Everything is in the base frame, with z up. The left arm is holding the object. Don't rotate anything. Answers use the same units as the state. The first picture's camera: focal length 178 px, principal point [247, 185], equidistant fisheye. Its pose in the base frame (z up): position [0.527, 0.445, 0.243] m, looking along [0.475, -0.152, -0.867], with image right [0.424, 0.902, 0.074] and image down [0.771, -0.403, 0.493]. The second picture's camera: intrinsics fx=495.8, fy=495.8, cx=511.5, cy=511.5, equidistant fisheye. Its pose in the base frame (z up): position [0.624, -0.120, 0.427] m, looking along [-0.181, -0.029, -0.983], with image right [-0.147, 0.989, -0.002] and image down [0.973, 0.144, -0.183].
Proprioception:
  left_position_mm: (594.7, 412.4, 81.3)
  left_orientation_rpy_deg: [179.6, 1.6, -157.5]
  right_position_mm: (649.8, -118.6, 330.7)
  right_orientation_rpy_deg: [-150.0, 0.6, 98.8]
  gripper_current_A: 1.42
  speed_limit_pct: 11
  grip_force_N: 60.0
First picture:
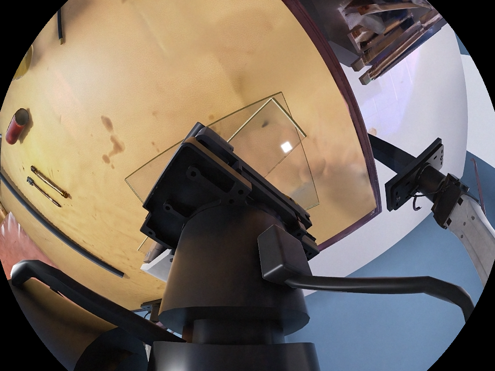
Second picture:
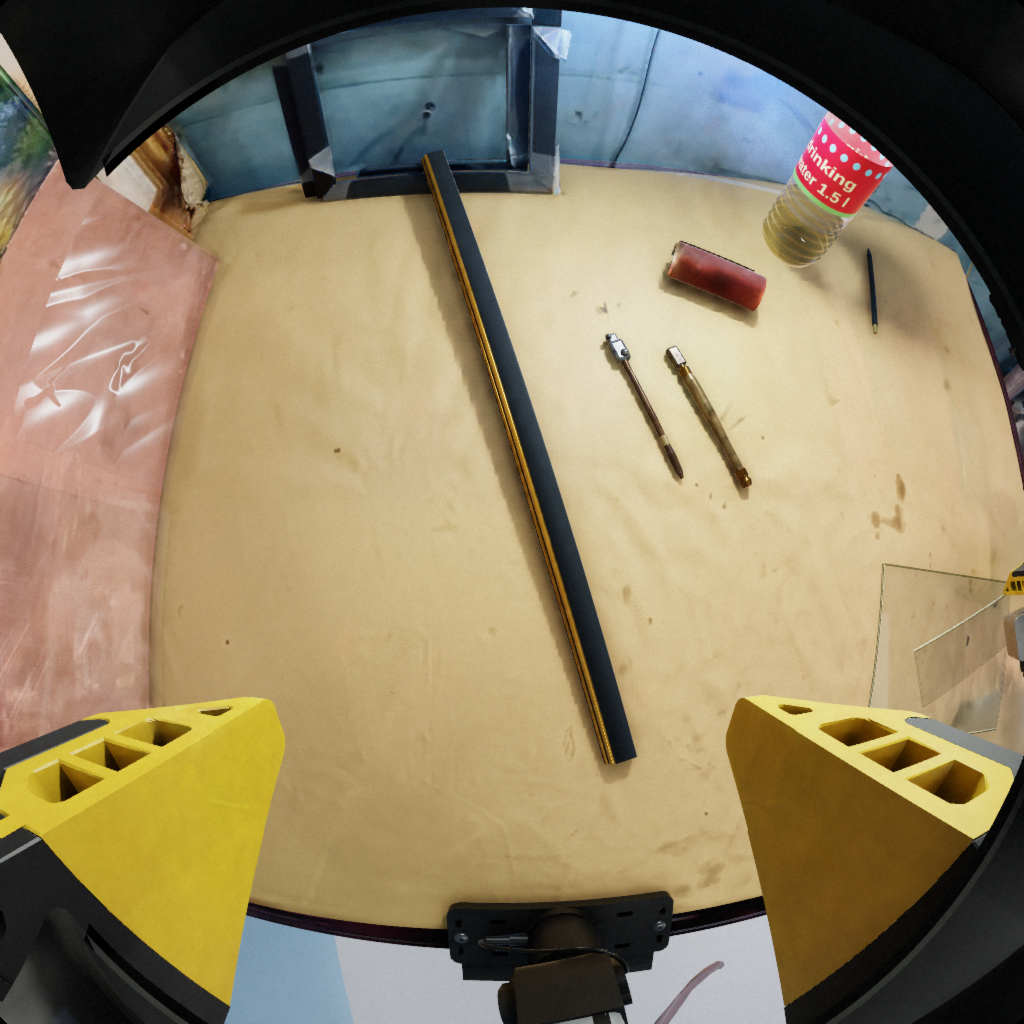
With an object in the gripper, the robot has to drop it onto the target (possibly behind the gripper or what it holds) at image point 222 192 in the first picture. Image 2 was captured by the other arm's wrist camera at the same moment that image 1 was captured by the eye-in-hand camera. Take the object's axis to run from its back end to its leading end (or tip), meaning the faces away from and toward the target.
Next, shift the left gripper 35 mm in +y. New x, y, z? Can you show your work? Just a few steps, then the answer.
Now at (594.7, 412.4, 81.3)
Move by (0.0, 35.0, 0.0)
x: 594.7 + 0.0 = 594.7
y: 412.4 + 35.0 = 447.4
z: 81.3 + 0.0 = 81.3
Answer: (594.7, 447.4, 81.3)
